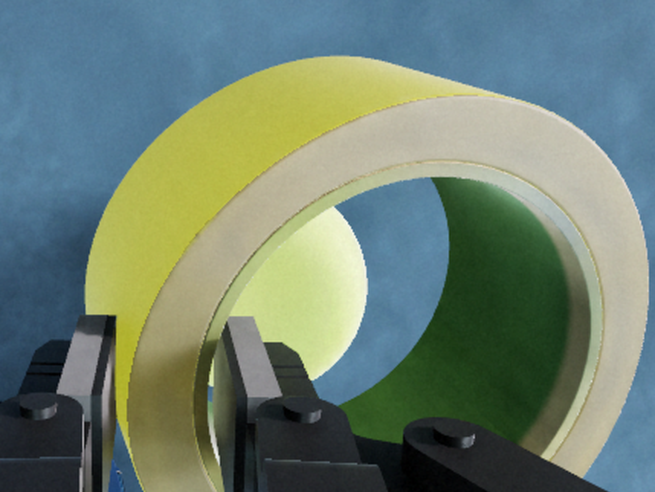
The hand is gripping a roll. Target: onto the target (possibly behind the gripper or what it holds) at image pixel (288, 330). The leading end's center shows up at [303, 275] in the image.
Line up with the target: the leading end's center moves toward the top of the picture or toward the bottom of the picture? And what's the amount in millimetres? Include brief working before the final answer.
Leading end at [303, 275], target at [288, 330]
Gap along the axis ≈ 14.4 mm
Pushed straight on, it lands at [284, 254]
Its miss has a component of 76.6 px toward the top of the picture
Scale that way ≈ 3.6 px/mm
Offset = 76.6 / 3.6 = 21.3 mm
Answer: 21.3 mm down

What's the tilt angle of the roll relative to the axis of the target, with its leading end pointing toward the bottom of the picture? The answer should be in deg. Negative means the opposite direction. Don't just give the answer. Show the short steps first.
Leading end at [303, 275]
30 mm back along its center line: [360, 329]
If it were straight, that would be at [353, 329]
The difference has a component of 0.8 px toward the bottom of the picture
At about 4.49 px/mm, that's 0.8 / 4.49 = 0.2 mm
Its back end leans asin(0.2 / 30) = 0° that way
Answer: 0

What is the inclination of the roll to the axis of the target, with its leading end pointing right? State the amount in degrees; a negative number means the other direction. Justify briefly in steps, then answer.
Leading end at [303, 275]
30 mm back along its center line: [360, 329]
If it were straight, that would be at [353, 329]
The difference has a component of 6.9 px right
At about 4.67 px/mm, that's 6.9 / 4.67 = 1.5 mm
Its back end leans asin(1.5 / 30) = 3° that way, so its leading end points left
Answer: -3

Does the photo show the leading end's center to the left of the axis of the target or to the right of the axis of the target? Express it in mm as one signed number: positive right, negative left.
-2.2

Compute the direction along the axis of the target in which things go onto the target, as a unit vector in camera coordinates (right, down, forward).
[-0.17, -0.31, 0.94]

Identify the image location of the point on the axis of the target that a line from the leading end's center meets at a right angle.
[307, 355]

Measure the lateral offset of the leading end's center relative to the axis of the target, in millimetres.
21.4
